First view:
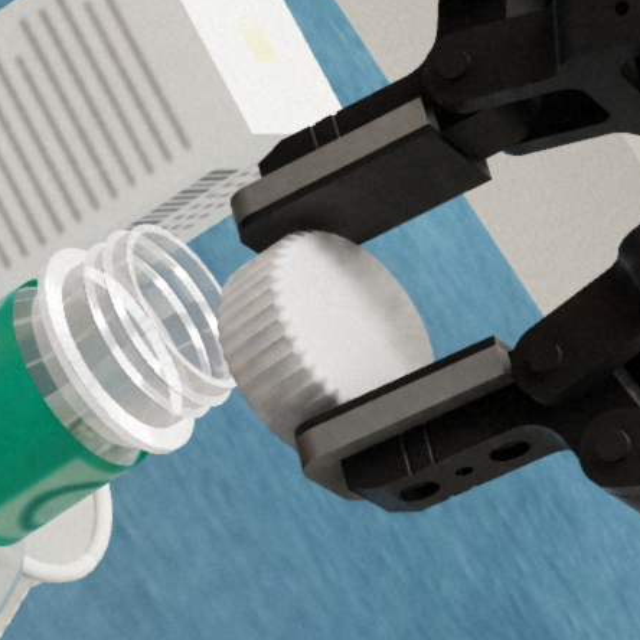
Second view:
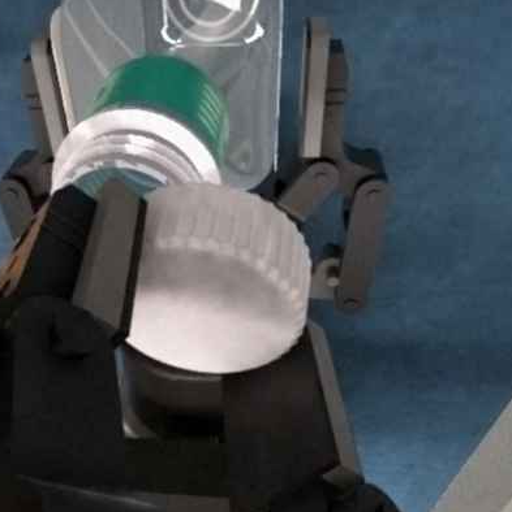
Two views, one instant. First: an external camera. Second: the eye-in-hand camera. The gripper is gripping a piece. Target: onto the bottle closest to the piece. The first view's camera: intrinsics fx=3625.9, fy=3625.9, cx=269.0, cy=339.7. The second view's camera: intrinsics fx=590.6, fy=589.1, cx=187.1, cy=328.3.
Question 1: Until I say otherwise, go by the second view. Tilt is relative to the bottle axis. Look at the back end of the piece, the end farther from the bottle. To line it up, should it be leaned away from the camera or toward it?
Toward it

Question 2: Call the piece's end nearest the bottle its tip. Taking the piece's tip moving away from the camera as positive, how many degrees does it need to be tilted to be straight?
11°

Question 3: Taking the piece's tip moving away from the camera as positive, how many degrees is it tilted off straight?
-11°

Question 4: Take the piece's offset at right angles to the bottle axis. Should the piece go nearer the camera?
No

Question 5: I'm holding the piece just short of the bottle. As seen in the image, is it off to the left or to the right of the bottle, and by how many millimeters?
To the right, 17.4 mm

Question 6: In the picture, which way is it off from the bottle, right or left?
right

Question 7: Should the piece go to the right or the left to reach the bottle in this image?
The left
